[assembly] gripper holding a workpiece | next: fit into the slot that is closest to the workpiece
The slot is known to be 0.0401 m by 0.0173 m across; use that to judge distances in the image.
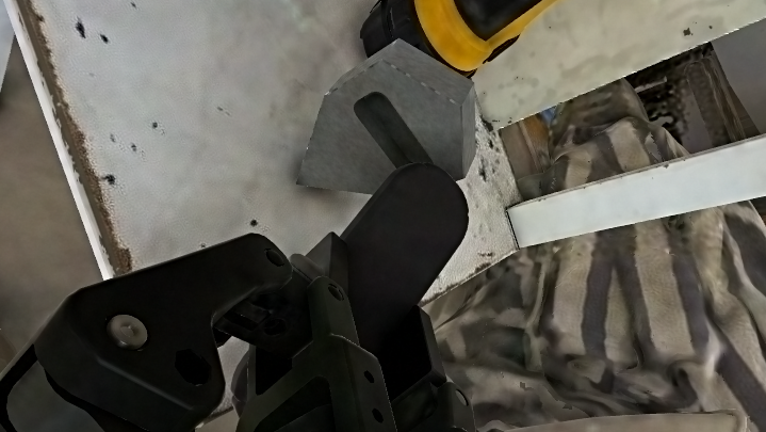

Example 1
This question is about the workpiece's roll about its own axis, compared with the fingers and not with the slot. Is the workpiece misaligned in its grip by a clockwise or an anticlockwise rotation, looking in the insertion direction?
Clockwise

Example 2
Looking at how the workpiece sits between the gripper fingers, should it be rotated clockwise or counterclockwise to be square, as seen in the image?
Counterclockwise

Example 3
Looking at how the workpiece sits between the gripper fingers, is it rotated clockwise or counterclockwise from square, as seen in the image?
Clockwise

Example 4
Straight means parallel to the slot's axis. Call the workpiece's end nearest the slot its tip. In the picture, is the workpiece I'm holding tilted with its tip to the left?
No

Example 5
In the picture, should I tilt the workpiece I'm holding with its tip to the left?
Yes

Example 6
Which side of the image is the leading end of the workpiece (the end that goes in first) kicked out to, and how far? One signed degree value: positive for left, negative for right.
-8.0°

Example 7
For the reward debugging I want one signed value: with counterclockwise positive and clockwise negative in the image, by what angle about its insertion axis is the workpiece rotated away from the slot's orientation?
3.5°

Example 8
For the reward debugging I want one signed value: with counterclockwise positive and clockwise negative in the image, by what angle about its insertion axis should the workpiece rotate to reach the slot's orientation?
-3.5°

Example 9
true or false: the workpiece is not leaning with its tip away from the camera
true

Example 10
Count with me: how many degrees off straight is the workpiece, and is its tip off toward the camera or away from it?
21.0 degrees, toward the camera.

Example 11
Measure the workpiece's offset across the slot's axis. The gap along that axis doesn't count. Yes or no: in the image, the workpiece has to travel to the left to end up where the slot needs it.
Yes

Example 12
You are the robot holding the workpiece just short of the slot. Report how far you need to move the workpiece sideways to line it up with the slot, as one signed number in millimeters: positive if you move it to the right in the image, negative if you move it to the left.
-26 mm
